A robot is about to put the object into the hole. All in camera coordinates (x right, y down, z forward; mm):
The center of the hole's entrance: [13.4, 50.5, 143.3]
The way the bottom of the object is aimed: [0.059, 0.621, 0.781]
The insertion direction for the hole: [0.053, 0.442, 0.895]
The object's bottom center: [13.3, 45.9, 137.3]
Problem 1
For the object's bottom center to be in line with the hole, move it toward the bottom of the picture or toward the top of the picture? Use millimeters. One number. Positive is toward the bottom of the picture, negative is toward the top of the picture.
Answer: 1.5

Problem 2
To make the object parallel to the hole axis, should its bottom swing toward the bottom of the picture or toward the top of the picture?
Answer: Up

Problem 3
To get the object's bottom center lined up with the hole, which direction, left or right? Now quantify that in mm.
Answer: Left, 0.3 mm
